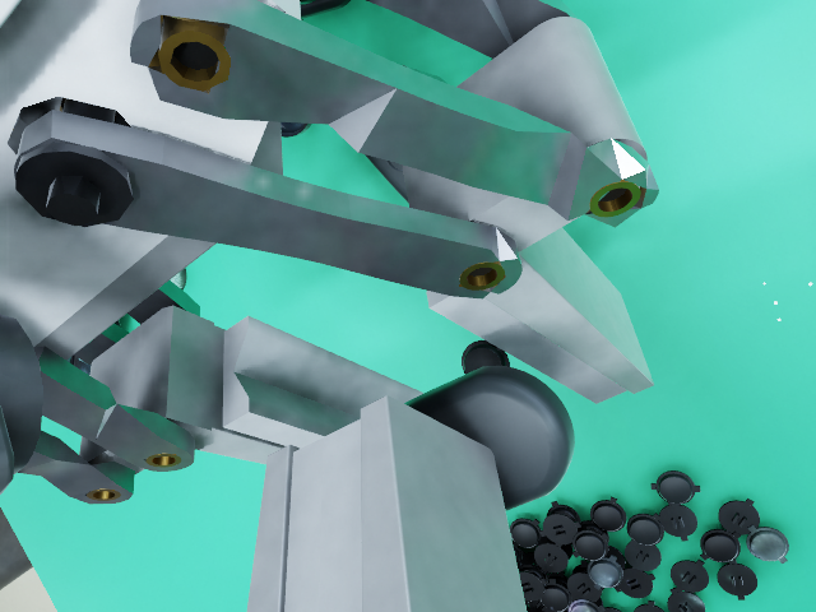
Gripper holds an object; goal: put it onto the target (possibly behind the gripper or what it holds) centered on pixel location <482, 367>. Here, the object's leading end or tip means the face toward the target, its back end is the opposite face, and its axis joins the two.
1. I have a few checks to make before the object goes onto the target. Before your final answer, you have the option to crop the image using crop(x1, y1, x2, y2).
crop(270, 232, 650, 612)
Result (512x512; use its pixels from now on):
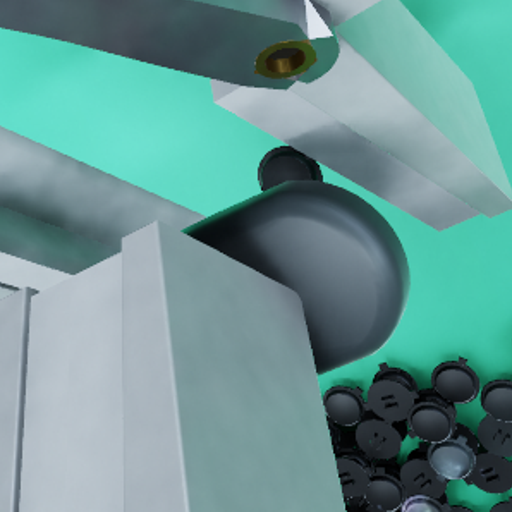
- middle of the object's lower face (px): (229, 304)
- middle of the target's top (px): (285, 182)
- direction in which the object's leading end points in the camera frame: [0.42, -0.27, 0.87]
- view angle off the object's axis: 36 degrees
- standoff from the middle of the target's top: 51.0 mm
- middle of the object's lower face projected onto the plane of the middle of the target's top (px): (337, 159)

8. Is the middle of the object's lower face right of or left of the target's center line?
right

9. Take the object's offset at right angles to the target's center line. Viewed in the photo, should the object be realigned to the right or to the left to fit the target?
Left

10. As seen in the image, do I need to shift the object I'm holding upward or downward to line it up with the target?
downward

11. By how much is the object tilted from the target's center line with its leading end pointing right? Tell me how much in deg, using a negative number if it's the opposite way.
2

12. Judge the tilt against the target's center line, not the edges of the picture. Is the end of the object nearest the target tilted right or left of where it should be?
right

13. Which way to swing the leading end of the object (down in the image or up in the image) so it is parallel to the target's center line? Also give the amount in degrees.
0 degrees
